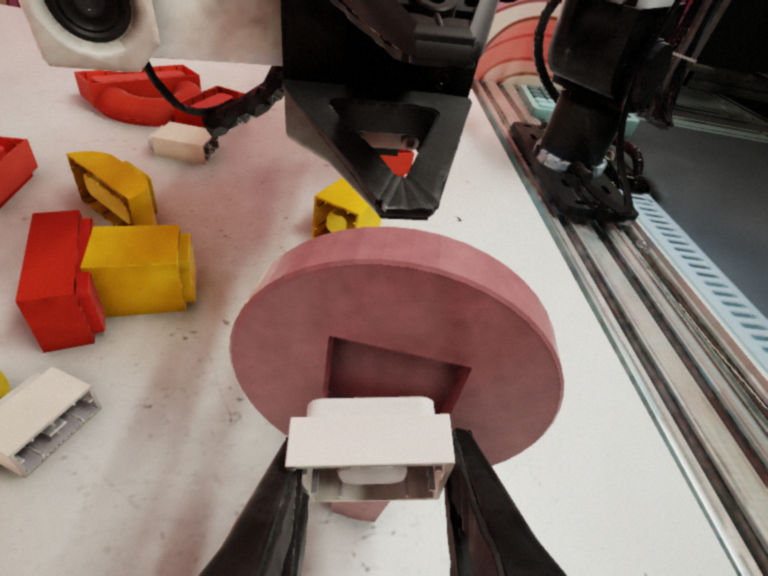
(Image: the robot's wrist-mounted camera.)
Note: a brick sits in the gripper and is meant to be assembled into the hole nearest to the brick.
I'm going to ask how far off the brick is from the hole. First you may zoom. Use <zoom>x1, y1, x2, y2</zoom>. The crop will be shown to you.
<zoom>240, 286, 530, 576</zoom>
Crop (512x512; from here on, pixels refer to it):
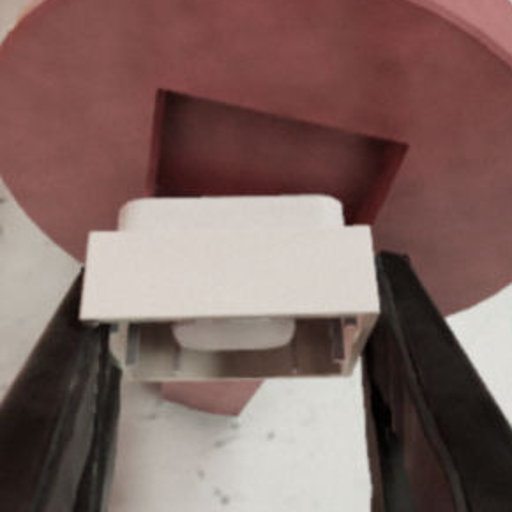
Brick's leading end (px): [233, 236]
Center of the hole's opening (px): [262, 191]
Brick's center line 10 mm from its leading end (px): [233, 315]
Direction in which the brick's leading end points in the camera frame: [-0.02, -0.79, 0.61]
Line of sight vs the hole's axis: 54°
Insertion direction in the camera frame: [0.15, -0.63, 0.76]
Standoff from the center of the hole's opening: 7.7 mm
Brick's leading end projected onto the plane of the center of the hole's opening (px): [242, 189]
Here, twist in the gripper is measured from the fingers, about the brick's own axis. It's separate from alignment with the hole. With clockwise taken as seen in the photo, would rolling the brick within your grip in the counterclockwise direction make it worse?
Yes
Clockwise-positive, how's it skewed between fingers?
-2°
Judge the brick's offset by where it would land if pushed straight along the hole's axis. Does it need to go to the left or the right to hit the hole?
right
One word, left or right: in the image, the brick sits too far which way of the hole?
left
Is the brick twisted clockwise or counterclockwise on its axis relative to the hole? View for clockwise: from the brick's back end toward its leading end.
Counterclockwise
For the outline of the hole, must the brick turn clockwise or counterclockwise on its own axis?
Clockwise
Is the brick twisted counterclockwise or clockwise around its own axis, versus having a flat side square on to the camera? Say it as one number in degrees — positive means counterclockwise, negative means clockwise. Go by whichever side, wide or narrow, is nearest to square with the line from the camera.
+1
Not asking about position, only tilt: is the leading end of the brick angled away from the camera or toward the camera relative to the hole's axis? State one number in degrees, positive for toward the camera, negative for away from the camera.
+12
